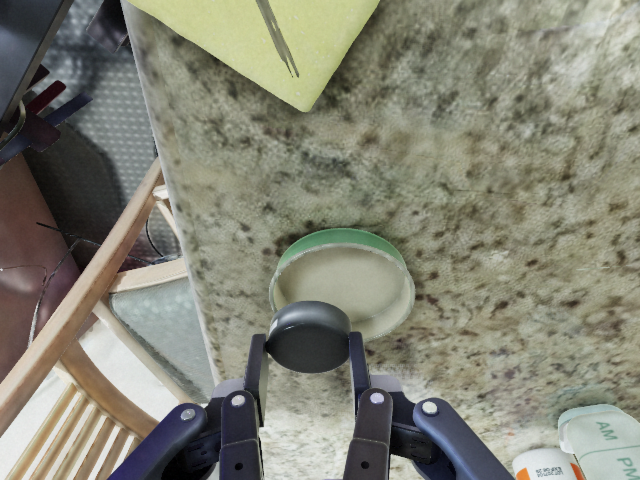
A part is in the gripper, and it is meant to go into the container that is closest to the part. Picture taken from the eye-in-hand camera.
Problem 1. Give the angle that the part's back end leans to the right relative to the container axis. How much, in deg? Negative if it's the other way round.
+1
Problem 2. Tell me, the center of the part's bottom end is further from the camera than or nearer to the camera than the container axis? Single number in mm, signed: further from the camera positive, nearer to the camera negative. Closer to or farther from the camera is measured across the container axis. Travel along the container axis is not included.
+6.5
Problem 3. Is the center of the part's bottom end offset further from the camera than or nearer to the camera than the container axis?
further
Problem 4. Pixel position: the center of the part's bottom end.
[311, 327]
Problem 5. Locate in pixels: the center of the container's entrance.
[341, 300]
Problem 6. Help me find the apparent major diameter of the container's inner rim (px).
138 px
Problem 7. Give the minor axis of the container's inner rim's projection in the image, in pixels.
95 px
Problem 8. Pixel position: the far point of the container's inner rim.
[339, 343]
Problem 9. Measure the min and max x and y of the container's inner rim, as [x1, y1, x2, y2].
[273, 248, 411, 343]
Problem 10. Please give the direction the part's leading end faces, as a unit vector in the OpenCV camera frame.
[0.01, -0.63, 0.78]
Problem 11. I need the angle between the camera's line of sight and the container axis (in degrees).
48 deg
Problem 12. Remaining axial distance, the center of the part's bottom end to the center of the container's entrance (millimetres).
12.2 mm
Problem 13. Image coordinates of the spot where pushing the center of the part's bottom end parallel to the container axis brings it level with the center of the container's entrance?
[312, 308]
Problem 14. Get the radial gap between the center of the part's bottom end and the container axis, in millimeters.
16.4 mm
